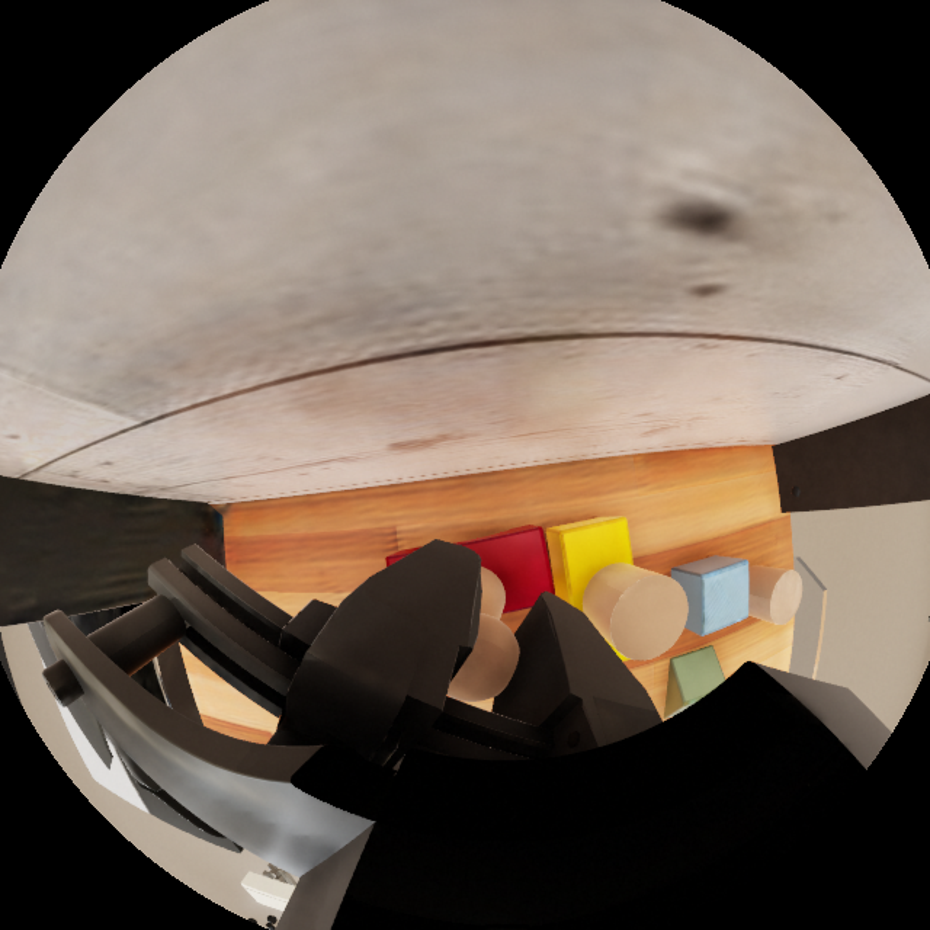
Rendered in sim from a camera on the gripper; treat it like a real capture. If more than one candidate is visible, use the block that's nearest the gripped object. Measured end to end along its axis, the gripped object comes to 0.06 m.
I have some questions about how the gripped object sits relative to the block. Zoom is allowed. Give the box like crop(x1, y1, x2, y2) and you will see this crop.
crop(310, 460, 620, 770)
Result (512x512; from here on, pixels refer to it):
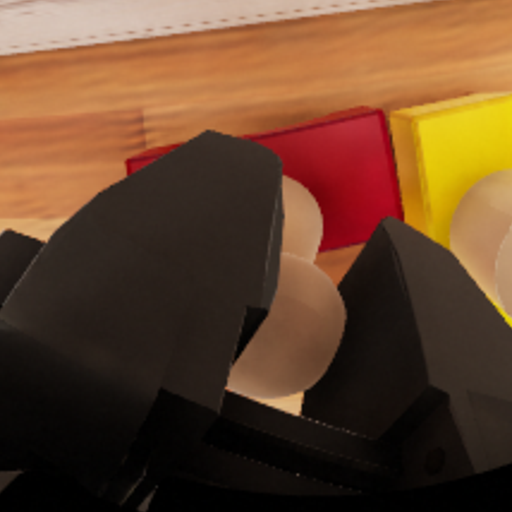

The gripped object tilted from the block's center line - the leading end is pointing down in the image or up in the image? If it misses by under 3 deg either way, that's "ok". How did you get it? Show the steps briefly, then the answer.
Leading end at [265, 227]
50 mm back along its center line: [268, 324]
If it were straight, that would be at [257, 315]
The difference has a component of 9.1 px down in the image
At about 6.77 px/mm, that's 9.1 / 6.77 = 1.3 mm
Its rear end leans asin(1.3 / 50) = 1° that way, so its leading end points up in the image
Answer: ok

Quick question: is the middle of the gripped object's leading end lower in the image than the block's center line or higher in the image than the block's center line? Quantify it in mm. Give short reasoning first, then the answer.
Leading end at [265, 227], block at [265, 201]
Gap along the axis ≈ 5.4 mm
Pushed straight on, it lands at [266, 221]
Its miss has a component of 20.7 px down in the image
Scale that way ≈ 4.31 px/mm
Offset = 20.7 / 4.31 = 4.8 mm
Answer: Lower, 4.8 mm

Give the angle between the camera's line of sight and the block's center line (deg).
11 deg

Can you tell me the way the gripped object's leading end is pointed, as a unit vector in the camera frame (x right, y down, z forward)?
[0.01, 0.12, 0.99]

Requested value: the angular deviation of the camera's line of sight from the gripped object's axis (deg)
15 deg

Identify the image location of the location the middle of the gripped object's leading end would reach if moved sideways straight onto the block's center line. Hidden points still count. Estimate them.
[264, 205]
